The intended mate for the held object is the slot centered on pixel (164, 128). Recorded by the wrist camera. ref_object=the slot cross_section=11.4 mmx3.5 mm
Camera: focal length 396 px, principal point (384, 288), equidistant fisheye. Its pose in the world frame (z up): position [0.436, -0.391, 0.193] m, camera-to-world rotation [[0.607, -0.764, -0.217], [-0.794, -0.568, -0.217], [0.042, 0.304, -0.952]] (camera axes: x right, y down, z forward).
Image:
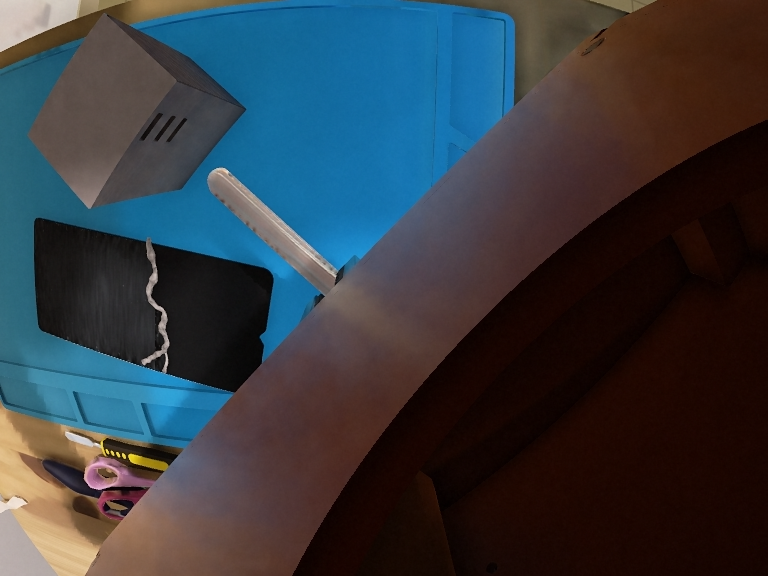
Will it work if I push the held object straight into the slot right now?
Not yet. Move the held object 8 mm toward the camera. Then slide it straight in.
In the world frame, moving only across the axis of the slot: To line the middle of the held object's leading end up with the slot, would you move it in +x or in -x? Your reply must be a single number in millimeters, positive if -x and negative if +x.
-2
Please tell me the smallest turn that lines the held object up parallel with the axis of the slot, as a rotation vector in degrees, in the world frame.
[0, 0, -1]
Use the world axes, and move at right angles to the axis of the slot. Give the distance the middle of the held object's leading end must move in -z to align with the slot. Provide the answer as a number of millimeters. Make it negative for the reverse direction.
-7
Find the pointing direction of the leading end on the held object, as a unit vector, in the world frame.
[0.12, 0.99, 0.00]
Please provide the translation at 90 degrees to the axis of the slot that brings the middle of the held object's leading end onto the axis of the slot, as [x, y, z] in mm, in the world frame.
[1.7, -0.2, 7.4]
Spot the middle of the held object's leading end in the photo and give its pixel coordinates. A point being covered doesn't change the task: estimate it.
(211, 172)
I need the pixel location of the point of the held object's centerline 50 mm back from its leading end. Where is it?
(311, 264)
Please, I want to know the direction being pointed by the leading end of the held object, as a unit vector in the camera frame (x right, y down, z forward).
[-0.71, -0.66, -0.24]
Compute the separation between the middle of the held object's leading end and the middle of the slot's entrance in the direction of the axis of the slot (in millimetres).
23 mm
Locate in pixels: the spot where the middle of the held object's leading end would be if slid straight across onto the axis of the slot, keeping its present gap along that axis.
(206, 169)
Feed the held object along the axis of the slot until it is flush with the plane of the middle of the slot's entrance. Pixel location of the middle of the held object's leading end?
(171, 133)
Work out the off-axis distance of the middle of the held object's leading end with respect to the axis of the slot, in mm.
8 mm
